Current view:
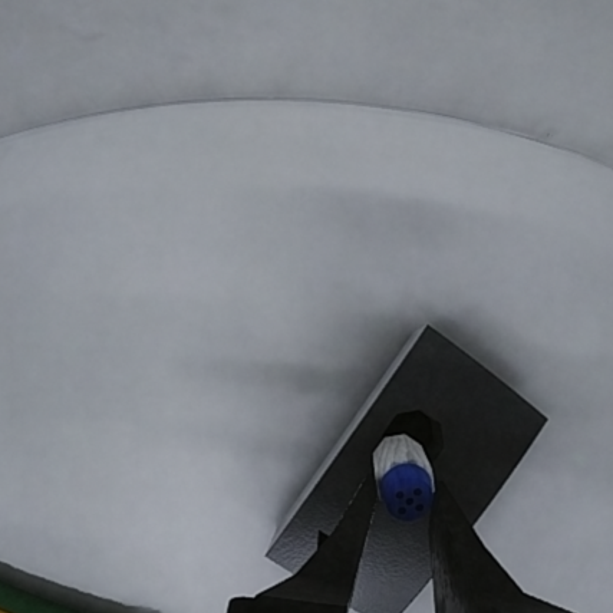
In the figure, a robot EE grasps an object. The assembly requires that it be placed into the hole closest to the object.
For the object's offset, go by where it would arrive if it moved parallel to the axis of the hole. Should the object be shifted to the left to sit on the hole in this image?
No
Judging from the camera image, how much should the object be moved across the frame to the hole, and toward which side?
7.3 mm toward the right
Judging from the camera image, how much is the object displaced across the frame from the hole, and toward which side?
7.3 mm toward the left
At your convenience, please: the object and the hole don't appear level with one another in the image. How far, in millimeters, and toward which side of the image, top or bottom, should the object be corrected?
Toward the top, 7.3 mm
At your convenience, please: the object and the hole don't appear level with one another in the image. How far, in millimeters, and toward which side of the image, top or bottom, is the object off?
Toward the bottom, 7.3 mm
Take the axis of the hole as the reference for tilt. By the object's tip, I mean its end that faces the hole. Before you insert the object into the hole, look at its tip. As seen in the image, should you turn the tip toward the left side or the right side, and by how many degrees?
The left side, 2 degrees
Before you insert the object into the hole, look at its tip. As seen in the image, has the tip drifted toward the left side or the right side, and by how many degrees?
The right side, 2 degrees
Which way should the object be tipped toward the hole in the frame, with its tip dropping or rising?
dropping
